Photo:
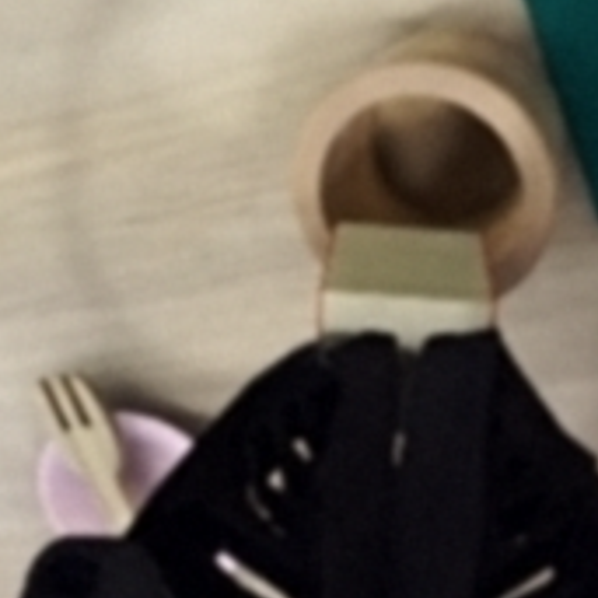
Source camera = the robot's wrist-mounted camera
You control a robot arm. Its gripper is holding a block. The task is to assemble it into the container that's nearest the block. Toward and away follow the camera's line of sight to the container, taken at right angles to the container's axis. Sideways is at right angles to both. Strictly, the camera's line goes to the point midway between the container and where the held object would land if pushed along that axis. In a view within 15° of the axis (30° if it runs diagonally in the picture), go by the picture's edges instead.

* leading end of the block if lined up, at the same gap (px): [407, 217]
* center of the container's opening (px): [418, 198]
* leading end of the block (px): [403, 290]
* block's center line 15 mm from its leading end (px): [402, 328]
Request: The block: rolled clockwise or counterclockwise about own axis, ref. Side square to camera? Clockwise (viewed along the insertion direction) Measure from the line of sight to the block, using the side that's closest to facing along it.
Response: clockwise
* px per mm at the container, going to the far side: 4.4
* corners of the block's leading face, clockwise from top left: [334, 221], [484, 233], [468, 354], [328, 343]
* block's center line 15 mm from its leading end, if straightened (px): [388, 323]
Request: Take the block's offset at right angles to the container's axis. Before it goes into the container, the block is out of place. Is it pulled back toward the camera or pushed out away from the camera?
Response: Pushed out
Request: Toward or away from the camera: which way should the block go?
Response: Toward the camera
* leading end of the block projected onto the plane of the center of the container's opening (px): [414, 267]
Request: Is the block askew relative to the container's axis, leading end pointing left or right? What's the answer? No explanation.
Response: left
